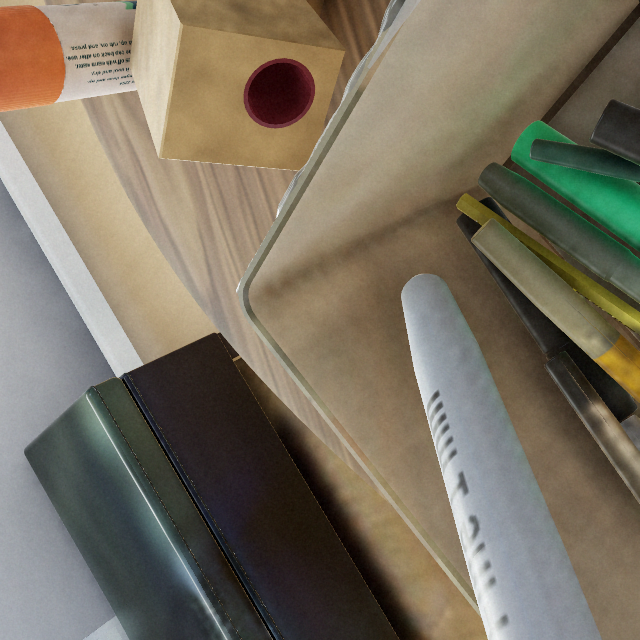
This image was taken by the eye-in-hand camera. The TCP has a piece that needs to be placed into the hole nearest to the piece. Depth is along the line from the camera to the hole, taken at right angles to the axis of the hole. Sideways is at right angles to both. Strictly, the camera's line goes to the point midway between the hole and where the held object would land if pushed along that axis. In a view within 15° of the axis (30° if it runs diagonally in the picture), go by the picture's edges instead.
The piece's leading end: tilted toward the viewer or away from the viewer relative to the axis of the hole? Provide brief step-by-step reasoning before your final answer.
If it were straight, the piece would be seen about 47° from end-on
It's seen about 36° from end-on
Its rear end leans 47 - 36 = 11° toward the viewer, so its leading end points away from the viewer
=> Away

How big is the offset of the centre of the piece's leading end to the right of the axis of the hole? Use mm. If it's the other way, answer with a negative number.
4.2

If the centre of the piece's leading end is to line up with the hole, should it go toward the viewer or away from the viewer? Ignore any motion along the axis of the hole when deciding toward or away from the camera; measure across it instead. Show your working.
Leading end at (421, 284), hole at (279, 94)
Gap along the axis ≈ 75.4 mm
Pushed straight in, it lands at (303, 100)
Its miss has a component of 18.1 px away from the viewer
Scale that way ≈ 3.54 px/mm
Offset = 18.1 / 3.54 = 5.1 mm
=> Toward
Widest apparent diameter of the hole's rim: 66 px
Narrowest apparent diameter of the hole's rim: 58 px
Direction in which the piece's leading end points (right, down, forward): [-0.09, -0.60, 0.80]
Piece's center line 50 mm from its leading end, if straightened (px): (563, 505)
